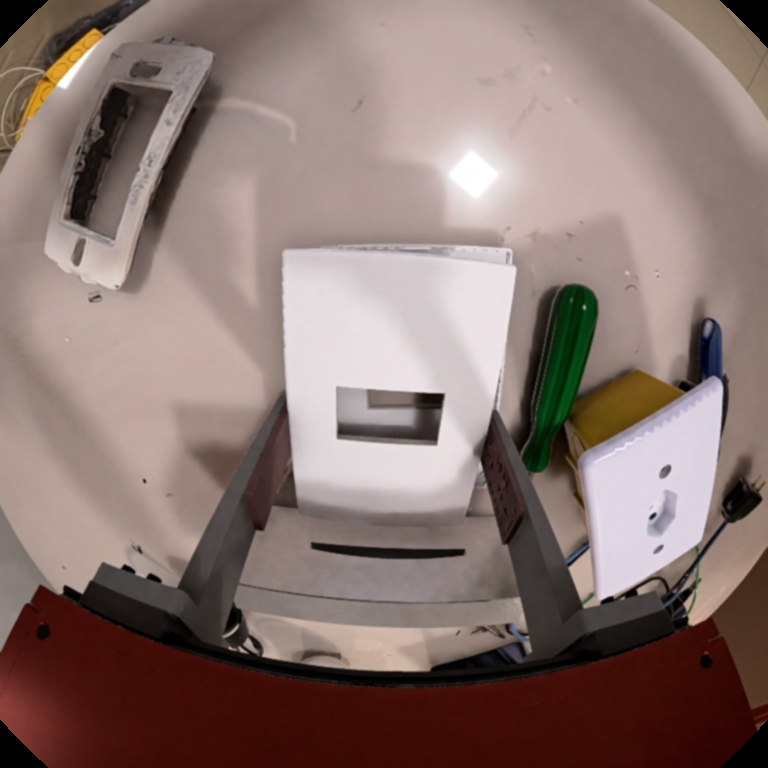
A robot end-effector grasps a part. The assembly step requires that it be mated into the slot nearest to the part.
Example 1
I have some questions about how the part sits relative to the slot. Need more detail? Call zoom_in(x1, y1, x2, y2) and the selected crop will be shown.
zoom_in(210, 190, 650, 630)
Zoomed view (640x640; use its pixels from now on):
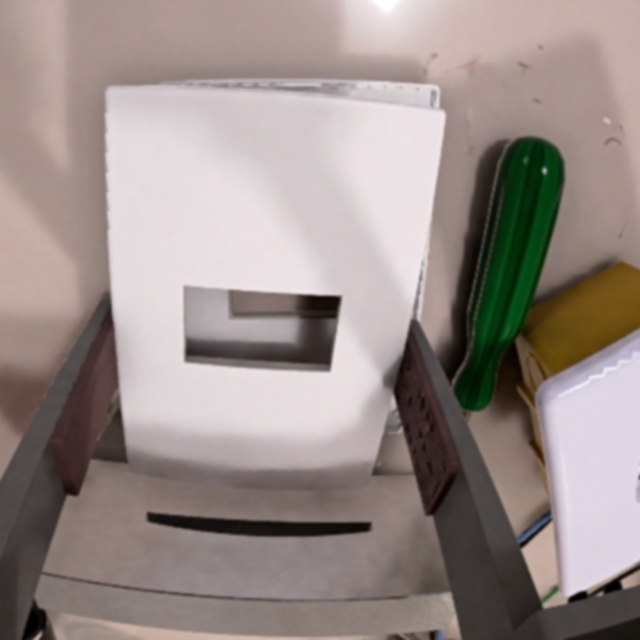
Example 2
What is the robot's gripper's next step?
Swing the part's back end 3° further from the camera, pivoting on its leading end. Move the part 4.6 mm to the right and 2.1 mm nearer to the camera. Then guide it straight in.
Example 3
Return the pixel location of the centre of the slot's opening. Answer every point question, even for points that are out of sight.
[259, 528]
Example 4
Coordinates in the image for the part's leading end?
[248, 483]
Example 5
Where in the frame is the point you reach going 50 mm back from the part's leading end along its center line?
[258, 357]
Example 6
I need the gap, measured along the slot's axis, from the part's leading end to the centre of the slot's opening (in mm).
20.5 mm
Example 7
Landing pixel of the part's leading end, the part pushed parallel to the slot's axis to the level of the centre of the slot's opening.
[246, 523]
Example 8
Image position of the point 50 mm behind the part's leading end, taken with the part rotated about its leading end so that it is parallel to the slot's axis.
[254, 353]
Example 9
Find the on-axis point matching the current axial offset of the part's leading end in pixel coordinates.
[262, 488]
